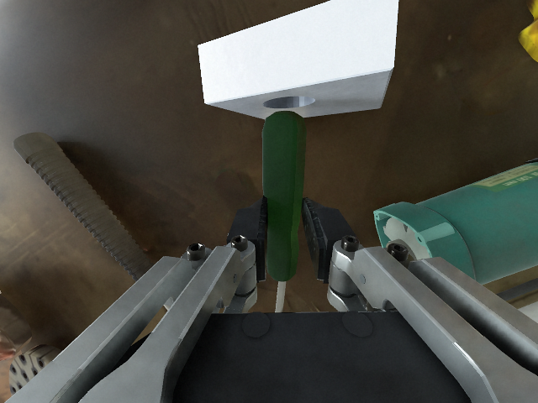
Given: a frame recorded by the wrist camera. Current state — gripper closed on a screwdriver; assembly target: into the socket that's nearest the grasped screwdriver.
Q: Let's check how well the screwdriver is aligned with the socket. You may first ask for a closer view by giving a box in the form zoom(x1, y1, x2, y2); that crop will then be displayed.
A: zoom(190, 50, 390, 250)
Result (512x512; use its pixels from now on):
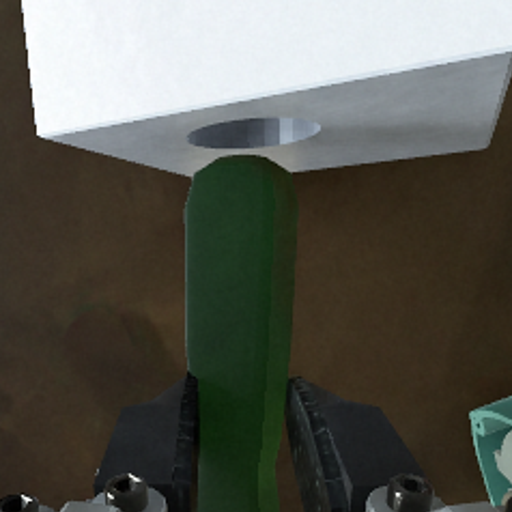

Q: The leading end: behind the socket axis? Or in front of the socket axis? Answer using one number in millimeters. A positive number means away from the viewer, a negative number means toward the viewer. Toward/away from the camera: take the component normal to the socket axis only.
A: 0.5

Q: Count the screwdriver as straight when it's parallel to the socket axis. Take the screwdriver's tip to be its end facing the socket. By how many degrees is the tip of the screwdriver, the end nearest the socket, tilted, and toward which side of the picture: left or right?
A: 4° to the right

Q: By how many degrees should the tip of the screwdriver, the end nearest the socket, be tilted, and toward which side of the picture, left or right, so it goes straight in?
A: 4° to the left

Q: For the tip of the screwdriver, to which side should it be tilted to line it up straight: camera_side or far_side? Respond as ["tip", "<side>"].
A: ["tip", "camera_side"]

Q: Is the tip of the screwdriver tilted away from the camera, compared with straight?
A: Yes
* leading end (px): [243, 160]
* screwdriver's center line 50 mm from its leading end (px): [234, 389]
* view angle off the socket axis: 78°
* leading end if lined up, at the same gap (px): [252, 159]
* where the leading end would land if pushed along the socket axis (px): [243, 136]
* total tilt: 5°
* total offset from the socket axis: 2.0 mm
